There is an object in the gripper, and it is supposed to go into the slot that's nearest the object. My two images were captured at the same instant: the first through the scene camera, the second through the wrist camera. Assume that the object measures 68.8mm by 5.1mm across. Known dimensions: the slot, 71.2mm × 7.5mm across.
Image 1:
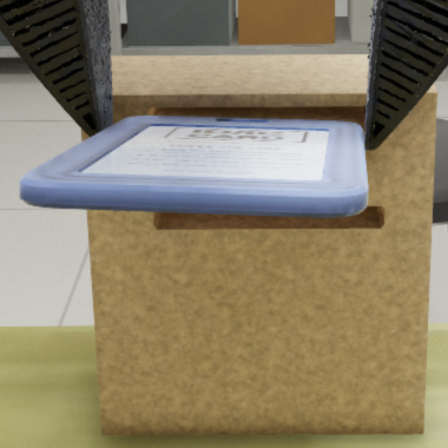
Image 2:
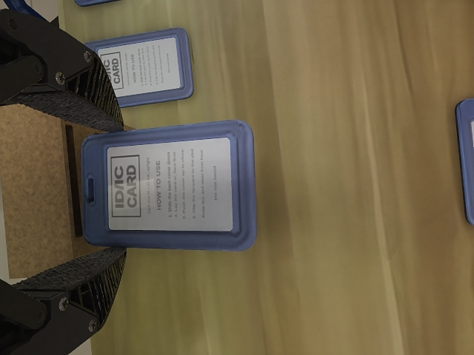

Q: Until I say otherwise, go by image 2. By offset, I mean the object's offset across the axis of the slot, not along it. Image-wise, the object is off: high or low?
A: Low
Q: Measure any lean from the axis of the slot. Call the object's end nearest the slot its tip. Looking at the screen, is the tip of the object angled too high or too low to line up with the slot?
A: Too high
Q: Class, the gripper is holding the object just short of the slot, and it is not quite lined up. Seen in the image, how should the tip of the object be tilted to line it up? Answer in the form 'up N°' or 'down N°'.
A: down 3°
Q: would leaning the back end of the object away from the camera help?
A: yes
